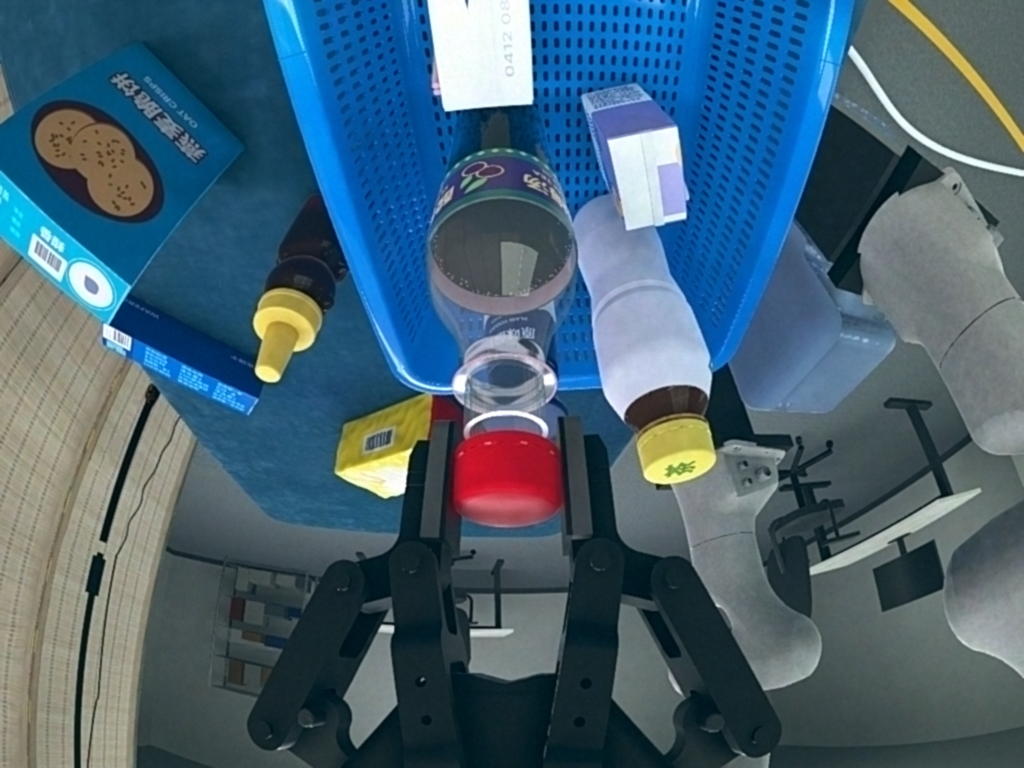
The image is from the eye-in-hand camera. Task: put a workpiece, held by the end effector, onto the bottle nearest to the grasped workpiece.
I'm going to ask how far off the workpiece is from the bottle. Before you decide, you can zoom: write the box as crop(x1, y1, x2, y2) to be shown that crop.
crop(400, 360, 580, 540)
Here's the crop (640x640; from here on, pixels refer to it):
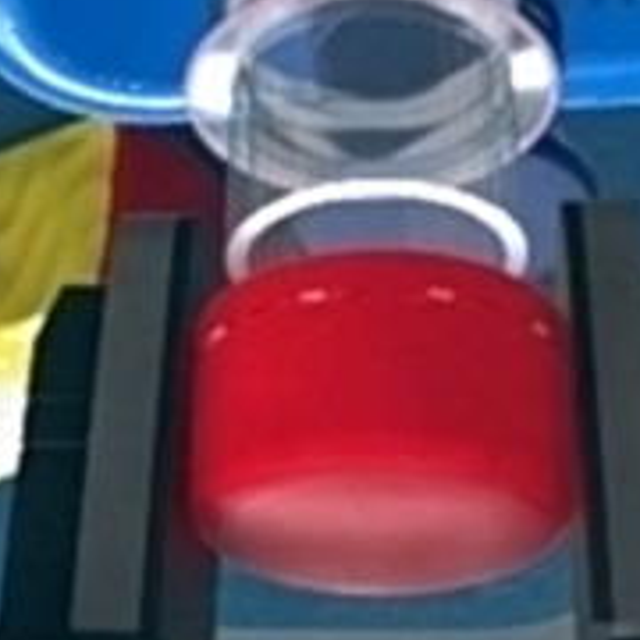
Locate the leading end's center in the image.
(382, 345)
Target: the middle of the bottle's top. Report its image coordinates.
(376, 263)
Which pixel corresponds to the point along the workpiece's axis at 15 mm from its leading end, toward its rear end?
(382, 514)
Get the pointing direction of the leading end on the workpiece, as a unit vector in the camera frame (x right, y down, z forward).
[-0.01, -0.79, 0.62]
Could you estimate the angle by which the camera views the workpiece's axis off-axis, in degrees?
61 degrees
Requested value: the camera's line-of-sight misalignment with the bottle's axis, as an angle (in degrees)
60 degrees
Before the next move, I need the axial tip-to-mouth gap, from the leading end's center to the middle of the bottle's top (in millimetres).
6.1 mm
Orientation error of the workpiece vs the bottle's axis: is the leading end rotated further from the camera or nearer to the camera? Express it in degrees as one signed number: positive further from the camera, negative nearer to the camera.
2
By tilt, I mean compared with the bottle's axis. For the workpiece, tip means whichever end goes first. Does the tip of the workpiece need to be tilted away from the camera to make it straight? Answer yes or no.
no
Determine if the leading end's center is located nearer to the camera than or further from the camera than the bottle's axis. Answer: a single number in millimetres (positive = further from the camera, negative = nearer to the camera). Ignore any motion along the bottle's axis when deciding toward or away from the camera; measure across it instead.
3.0
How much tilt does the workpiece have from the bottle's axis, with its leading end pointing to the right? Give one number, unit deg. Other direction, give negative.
1
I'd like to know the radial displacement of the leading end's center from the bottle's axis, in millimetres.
3.1 mm
